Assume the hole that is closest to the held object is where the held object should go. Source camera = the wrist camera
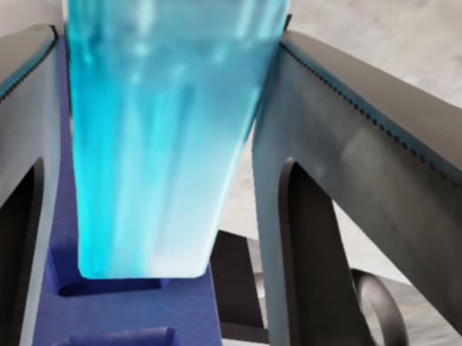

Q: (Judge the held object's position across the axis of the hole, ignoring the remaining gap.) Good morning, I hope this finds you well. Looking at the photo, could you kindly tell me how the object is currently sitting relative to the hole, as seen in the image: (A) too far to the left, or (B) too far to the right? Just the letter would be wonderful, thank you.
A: B
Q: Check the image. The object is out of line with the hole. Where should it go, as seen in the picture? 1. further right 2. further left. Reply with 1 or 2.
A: 2
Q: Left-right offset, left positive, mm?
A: -6.9 mm
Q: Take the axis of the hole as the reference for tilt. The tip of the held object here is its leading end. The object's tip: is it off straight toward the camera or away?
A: Toward, by 6°.
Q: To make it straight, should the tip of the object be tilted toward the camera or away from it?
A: The tip should be tilted 6° away from the camera.
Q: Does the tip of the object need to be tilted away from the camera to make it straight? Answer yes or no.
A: yes
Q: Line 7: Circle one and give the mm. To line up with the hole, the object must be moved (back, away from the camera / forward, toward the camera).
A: Back, away from the camera, 3.2 mm
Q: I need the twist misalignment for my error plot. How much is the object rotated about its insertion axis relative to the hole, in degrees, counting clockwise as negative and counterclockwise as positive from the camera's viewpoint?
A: -3°
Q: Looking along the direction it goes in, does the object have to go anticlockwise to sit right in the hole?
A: Yes
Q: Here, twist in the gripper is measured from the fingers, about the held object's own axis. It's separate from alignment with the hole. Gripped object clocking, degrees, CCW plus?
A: +4°
